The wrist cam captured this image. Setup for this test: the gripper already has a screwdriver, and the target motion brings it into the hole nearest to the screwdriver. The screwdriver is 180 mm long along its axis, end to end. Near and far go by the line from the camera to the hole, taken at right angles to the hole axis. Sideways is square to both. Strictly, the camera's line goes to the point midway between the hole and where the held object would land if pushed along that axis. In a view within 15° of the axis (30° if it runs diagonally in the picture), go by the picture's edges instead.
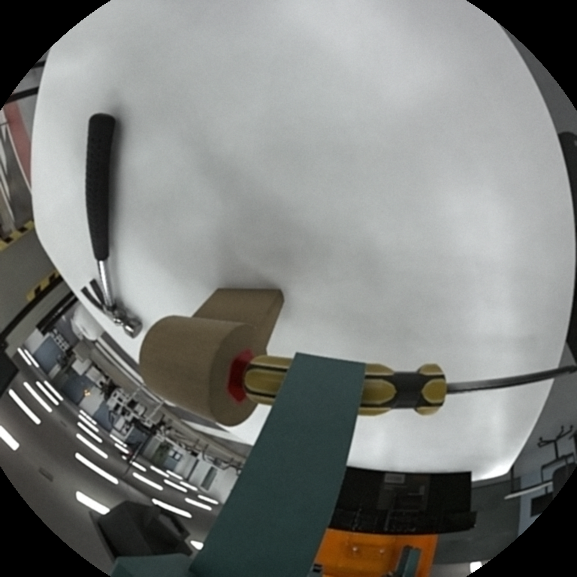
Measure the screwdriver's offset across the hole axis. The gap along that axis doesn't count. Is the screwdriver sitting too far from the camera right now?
No
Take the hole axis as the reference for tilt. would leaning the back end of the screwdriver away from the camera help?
no
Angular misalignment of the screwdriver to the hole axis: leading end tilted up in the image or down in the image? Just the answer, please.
Down
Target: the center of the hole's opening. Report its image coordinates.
(243, 376)
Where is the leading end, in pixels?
(245, 376)
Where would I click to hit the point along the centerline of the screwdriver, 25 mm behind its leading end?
(304, 385)
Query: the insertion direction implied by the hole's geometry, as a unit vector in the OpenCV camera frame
[-0.92, -0.01, 0.38]
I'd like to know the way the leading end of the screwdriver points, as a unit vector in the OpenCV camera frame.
[-0.97, -0.03, 0.25]
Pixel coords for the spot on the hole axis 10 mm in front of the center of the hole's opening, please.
(262, 380)
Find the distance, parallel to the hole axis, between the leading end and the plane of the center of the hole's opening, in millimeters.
5.6 mm
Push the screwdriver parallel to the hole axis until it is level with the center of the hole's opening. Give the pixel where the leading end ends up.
(234, 374)
